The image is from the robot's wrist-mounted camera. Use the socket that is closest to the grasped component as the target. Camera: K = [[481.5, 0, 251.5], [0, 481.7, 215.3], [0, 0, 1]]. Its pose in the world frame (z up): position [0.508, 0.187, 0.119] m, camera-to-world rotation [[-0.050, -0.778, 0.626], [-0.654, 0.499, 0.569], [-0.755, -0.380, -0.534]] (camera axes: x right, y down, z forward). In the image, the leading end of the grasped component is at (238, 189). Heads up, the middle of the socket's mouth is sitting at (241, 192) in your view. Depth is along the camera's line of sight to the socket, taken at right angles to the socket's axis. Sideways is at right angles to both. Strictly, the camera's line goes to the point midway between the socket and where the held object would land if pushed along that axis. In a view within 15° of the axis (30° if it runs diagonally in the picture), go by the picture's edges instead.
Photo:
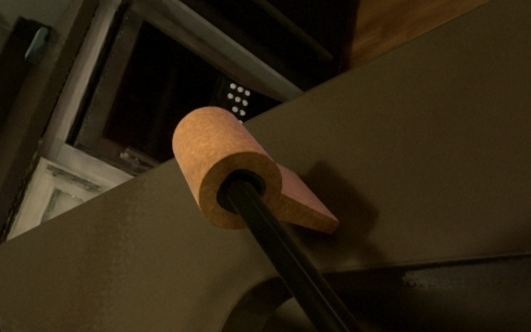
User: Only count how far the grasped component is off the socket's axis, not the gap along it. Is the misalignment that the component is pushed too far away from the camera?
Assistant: No

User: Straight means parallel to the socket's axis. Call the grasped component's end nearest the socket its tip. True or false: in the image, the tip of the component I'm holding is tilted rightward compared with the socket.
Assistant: False

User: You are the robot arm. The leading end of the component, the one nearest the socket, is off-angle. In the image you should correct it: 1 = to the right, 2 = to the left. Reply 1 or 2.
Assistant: 1

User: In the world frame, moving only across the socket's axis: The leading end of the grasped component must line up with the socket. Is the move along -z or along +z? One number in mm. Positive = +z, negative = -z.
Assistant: -3

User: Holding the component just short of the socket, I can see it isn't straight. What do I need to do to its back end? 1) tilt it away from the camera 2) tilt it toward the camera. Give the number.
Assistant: 2

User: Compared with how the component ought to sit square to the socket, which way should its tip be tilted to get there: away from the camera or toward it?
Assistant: Away from the camera

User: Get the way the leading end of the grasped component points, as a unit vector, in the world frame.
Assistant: [0.90, 0.42, 0.05]

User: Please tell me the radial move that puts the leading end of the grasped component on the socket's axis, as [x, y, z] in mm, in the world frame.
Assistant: [-0.5, 1.1, -3.4]

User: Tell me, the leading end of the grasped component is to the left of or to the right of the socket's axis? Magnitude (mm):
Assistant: 0 mm

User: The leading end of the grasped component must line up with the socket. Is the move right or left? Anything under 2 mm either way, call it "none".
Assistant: none
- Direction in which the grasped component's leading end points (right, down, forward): [-0.36, -0.51, 0.78]
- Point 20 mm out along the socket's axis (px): (262, 224)
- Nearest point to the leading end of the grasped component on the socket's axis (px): (244, 197)
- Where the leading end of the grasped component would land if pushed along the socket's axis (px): (235, 184)
